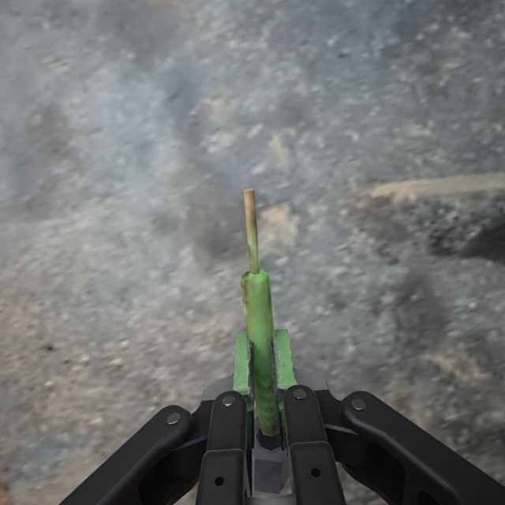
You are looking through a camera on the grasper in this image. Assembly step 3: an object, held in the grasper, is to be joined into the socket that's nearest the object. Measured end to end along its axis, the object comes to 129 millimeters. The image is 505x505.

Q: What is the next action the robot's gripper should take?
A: Swing the object's rear end 7° right and 10° towards the camera, pivoting on its leading end. Shift the object 3 mm towards the camera. Then slide it straight in.
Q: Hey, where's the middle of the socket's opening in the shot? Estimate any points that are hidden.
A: (270, 436)
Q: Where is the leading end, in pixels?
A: (270, 427)
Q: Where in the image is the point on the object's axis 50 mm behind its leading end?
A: (263, 352)
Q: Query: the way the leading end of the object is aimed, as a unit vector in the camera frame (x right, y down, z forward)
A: [0.10, 0.93, 0.36]
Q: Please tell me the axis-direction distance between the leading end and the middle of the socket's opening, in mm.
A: 2 mm
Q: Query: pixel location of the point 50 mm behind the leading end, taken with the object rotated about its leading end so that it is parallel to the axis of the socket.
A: (274, 367)
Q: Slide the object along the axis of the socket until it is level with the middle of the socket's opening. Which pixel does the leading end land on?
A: (270, 430)
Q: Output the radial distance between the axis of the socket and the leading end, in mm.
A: 3 mm
